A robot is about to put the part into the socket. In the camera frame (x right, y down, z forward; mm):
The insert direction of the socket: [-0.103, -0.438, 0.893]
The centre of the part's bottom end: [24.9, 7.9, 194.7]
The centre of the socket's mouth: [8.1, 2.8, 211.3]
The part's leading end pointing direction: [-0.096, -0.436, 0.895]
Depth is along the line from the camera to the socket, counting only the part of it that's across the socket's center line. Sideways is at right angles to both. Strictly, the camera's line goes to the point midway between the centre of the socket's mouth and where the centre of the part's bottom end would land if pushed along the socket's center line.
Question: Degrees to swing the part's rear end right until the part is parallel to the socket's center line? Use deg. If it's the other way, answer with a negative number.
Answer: 0
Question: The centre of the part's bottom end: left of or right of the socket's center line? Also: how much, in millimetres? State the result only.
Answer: 15 mm right
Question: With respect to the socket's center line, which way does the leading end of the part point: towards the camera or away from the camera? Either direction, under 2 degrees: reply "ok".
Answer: ok
